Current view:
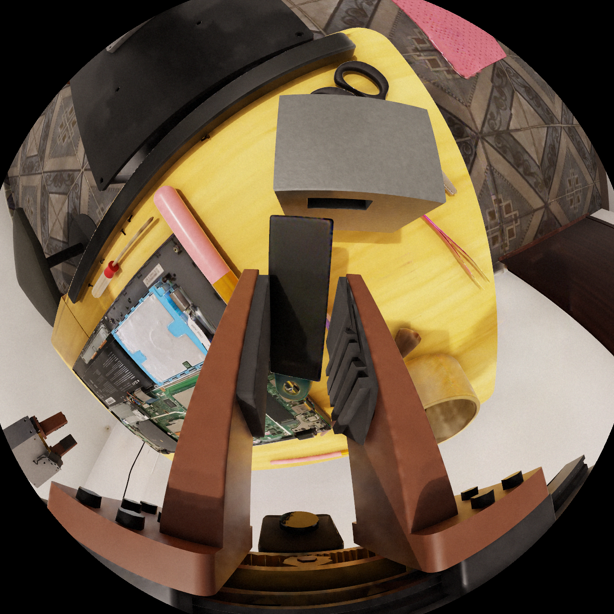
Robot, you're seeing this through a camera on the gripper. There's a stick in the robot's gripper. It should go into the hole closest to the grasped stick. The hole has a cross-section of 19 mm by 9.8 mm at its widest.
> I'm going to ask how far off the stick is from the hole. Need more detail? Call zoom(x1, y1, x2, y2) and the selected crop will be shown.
zoom(90, 140, 430, 480)
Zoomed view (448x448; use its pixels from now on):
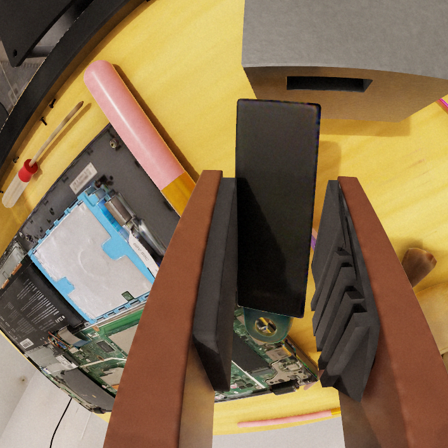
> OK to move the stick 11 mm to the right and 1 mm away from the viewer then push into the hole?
No. Swing the stick's rear end 4° to the right and 14° toward the viewer, pivoting on its leading end. Turn it 4° clockwise, as seen from its rear end. Then make that move, and slide it straight in.
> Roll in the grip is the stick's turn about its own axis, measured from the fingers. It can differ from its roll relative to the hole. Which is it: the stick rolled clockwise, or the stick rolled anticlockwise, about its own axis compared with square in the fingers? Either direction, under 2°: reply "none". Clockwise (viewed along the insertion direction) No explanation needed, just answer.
Anticlockwise
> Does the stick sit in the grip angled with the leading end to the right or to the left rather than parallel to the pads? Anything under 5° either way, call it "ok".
ok
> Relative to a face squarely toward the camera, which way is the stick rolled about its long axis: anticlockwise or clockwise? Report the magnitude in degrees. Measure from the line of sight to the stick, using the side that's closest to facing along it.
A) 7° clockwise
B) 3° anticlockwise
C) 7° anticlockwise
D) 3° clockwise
C
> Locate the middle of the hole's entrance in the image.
(327, 84)
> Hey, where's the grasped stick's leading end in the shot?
(280, 100)
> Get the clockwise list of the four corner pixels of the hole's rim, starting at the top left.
(285, 76), (373, 79), (363, 92), (286, 90)
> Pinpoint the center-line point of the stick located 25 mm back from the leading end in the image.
(274, 206)
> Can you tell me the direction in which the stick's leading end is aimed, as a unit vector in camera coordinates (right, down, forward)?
[0.07, -0.93, -0.35]
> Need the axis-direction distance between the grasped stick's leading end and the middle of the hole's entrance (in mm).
4
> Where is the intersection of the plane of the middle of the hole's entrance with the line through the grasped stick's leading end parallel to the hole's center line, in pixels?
(281, 82)
